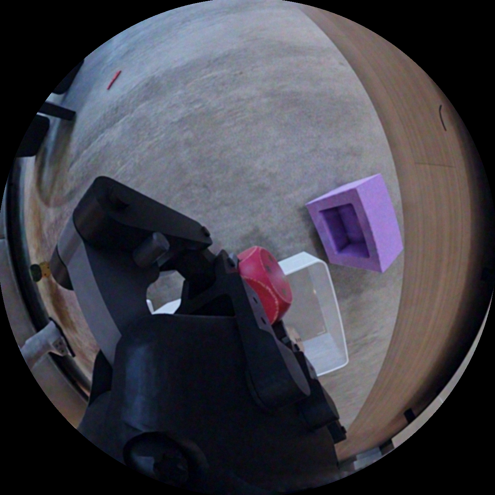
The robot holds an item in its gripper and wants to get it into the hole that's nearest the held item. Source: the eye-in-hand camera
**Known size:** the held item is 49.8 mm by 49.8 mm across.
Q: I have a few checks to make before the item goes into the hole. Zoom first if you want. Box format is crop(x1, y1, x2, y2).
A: crop(190, 160, 400, 370)
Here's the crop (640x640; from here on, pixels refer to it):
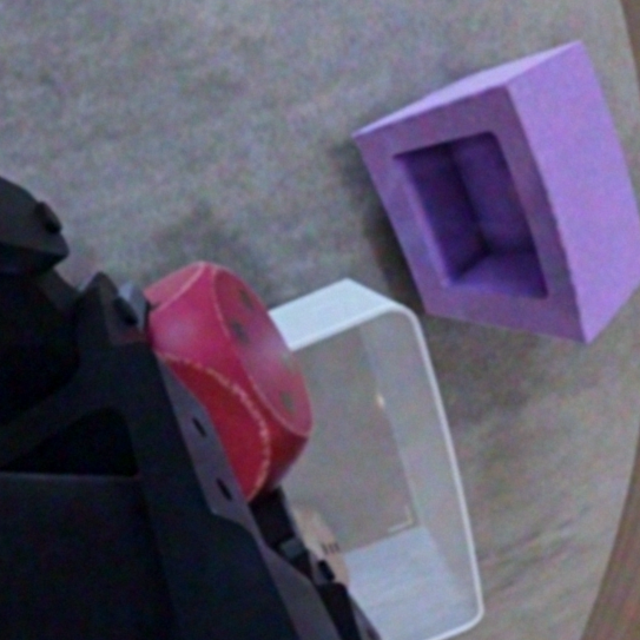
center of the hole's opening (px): (466, 220)
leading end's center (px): (267, 349)
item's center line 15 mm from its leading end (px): (215, 377)
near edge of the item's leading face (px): (239, 363)
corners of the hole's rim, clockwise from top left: (388, 155), (494, 129), (550, 300), (442, 287)
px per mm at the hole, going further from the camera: 1.9
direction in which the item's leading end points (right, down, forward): [0.80, -0.51, -0.32]
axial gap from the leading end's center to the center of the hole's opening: 0.0827 m
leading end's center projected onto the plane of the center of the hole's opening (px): (492, 200)
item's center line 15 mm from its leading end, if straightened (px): (213, 381)

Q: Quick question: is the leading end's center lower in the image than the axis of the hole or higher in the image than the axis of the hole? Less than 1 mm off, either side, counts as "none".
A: none

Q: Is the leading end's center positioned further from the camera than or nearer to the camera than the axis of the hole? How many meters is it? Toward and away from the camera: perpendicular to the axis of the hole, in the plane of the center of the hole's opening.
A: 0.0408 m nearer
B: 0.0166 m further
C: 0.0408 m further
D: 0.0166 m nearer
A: D

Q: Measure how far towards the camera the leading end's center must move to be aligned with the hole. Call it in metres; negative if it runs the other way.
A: -0.0166

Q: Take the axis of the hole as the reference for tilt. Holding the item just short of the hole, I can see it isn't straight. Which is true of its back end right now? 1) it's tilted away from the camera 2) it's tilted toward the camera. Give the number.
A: 1
